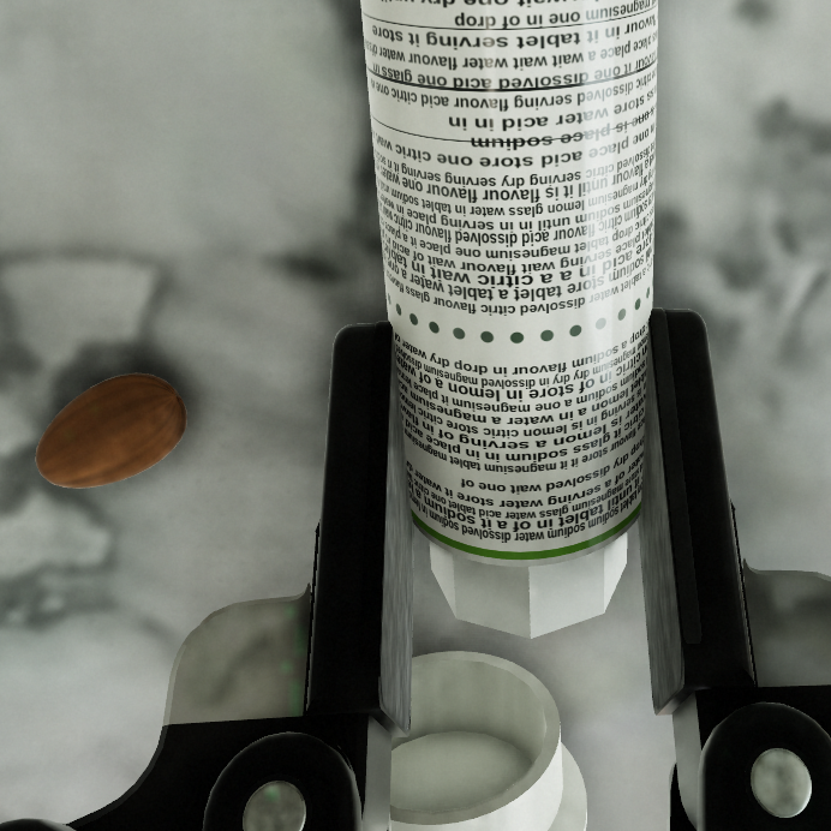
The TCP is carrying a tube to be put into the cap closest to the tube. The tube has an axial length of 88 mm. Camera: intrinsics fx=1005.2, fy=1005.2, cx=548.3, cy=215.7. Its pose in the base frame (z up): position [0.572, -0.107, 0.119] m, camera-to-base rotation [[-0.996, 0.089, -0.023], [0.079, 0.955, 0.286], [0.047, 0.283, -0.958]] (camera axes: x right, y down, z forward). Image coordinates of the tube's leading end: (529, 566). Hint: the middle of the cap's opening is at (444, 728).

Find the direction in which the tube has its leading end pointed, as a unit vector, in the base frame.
[0.06, 1.00, -0.08]

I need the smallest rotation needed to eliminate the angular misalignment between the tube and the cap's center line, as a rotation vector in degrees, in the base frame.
[7, 0, 0]

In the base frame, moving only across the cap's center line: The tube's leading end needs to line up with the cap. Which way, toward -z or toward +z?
+z

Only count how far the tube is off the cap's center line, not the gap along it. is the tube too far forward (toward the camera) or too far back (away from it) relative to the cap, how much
too far back, 2.8 mm

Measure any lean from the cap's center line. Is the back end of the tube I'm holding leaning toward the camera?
Yes.

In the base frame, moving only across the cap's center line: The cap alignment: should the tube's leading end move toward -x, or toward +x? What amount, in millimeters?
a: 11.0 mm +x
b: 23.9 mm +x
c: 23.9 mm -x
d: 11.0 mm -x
a
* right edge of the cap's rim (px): (546, 720)
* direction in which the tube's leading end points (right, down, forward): [0.02, 0.93, 0.36]
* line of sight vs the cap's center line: 49°
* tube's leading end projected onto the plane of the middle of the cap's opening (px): (533, 705)
